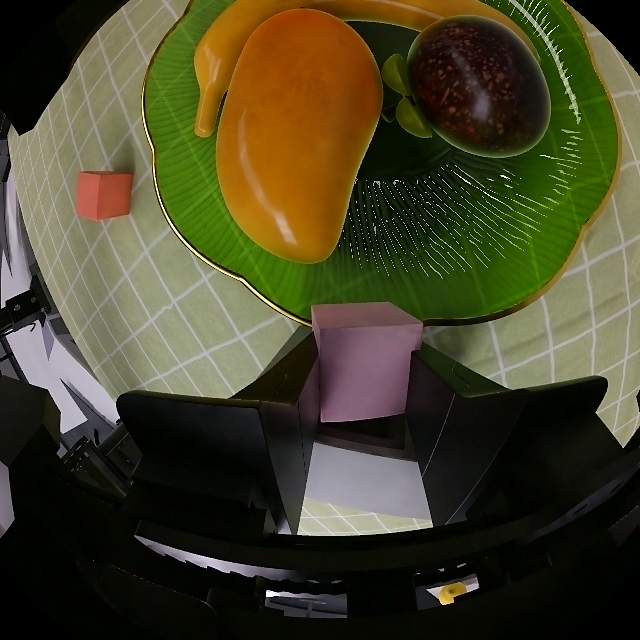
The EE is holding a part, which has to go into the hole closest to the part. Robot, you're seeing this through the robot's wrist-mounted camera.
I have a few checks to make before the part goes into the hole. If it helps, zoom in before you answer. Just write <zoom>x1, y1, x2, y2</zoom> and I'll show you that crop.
<zoom>250, 260, 460, 470</zoom>
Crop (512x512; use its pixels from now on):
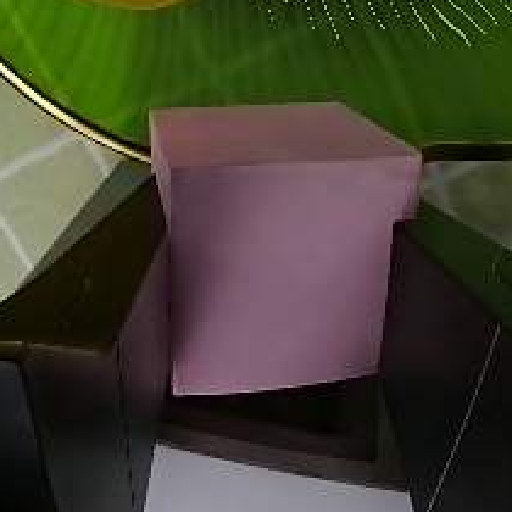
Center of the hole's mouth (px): (259, 345)
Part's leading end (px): (264, 329)
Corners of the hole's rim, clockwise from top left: (187, 270), (360, 303), (351, 439), (130, 393)
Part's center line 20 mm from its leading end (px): (267, 216)
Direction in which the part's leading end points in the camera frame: [0.03, 0.96, 0.26]
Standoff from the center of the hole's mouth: 6.2 mm
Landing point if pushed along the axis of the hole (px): (259, 357)
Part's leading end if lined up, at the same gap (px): (264, 318)
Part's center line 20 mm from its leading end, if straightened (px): (282, 225)
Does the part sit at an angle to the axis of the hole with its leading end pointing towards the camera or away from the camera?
Towards
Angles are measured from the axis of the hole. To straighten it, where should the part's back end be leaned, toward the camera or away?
It should be leaned toward the camera.
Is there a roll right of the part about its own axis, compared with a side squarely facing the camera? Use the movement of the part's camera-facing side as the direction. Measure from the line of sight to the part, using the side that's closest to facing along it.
Yes
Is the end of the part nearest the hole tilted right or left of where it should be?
right
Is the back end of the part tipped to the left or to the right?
left
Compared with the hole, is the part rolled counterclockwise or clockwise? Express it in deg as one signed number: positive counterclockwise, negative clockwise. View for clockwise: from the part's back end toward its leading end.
20
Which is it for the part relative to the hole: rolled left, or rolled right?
Right
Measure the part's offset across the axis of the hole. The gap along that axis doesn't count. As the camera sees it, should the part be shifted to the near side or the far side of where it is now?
the far side
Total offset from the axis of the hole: 3.0 mm
